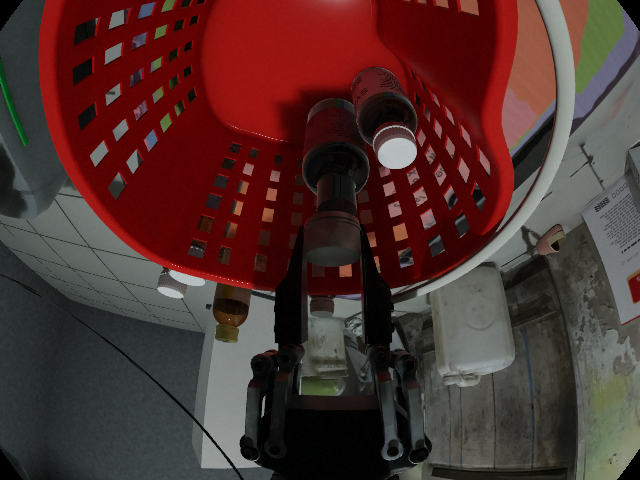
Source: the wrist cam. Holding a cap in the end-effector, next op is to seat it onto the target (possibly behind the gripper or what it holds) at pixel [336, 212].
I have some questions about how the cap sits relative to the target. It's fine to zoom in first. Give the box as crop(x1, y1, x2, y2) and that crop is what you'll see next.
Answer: crop(270, 180, 380, 290)
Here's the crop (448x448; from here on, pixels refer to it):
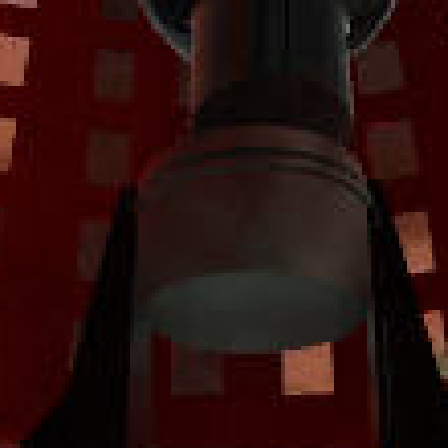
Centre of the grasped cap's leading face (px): [253, 181]
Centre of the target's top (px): [271, 131]
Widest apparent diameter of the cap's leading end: 222 px
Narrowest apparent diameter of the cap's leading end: 107 px
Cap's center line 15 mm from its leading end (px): [254, 288]
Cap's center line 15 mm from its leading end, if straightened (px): [253, 280]
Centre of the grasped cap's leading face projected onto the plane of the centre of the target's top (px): [252, 138]

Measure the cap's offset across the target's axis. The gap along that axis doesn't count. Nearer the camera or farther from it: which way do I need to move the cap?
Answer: Nearer the camera.

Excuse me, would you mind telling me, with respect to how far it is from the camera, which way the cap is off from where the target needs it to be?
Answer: Too far from the camera

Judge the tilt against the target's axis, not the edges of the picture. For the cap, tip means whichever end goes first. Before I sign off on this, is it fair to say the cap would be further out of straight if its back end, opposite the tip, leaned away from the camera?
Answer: Yes

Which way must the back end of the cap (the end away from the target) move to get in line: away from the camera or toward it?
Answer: Toward it
